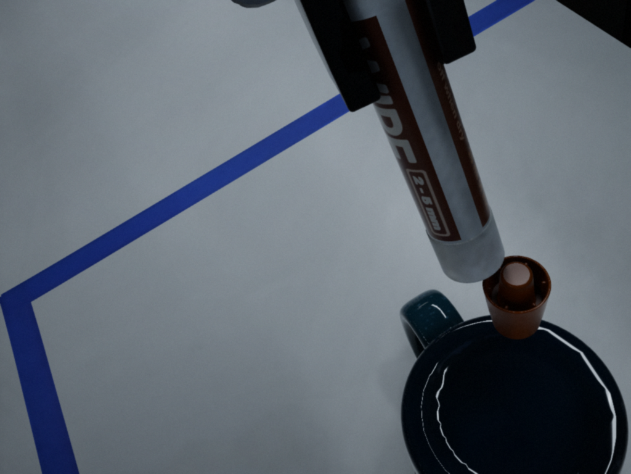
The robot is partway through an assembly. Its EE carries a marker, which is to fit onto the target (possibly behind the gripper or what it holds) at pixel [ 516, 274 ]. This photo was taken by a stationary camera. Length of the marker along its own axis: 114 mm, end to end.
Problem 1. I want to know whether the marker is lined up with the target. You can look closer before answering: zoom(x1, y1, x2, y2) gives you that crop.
zoom(380, 190, 570, 380)
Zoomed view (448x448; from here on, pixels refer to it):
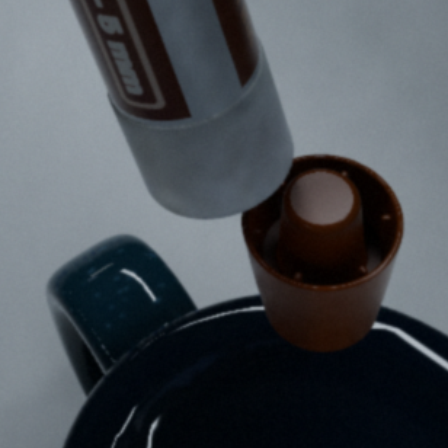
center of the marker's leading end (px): (218, 161)
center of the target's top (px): (321, 198)
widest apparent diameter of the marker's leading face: 154 px
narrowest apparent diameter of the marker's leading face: 110 px
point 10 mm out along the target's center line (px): (321, 155)
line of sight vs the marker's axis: 43°
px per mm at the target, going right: 8.9
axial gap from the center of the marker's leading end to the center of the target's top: 3.8 mm
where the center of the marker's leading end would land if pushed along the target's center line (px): (219, 177)
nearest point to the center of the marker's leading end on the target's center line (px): (321, 182)
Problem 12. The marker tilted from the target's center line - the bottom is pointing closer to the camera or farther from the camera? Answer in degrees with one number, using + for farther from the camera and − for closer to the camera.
-11
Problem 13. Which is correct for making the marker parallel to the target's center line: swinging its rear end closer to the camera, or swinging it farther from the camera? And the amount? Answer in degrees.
11° closer
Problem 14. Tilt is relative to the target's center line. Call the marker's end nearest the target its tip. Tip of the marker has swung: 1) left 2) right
2
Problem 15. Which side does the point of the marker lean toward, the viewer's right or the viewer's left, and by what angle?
The viewer's right, 10°
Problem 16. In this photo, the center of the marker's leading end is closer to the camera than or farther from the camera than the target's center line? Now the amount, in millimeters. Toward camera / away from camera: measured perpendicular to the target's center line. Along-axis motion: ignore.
3.3 mm farther
